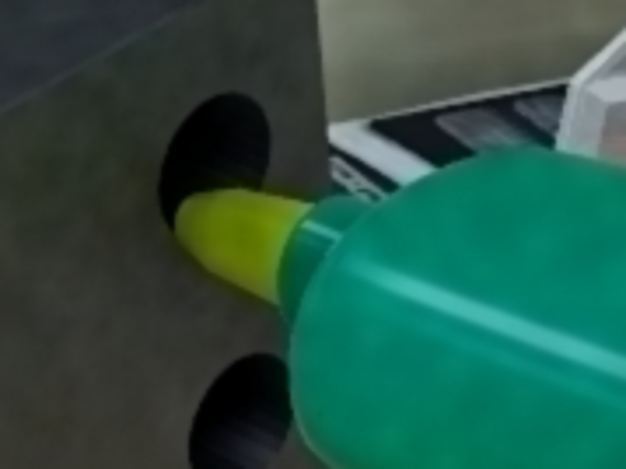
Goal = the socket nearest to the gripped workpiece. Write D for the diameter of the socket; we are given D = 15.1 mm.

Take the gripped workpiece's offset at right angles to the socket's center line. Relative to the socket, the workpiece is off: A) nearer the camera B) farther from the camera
A

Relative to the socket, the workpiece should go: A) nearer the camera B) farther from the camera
B

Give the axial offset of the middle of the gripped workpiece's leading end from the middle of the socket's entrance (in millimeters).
2

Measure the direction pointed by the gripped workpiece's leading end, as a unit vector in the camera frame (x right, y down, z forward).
[-0.73, -0.27, 0.63]

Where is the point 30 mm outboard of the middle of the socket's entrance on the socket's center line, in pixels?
(447, 269)

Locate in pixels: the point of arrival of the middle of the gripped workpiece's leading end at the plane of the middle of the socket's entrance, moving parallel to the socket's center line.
(177, 212)

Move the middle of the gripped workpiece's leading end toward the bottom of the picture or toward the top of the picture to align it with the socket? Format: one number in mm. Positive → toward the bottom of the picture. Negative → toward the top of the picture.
-5

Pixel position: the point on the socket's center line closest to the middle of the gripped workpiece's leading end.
(230, 173)

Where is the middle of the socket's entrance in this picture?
(215, 167)

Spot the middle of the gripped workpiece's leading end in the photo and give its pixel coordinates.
(191, 218)

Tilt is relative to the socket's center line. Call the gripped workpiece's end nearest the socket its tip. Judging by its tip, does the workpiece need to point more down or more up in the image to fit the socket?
up

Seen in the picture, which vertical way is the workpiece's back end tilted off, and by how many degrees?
Up, 4°

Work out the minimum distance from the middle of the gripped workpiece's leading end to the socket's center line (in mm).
6
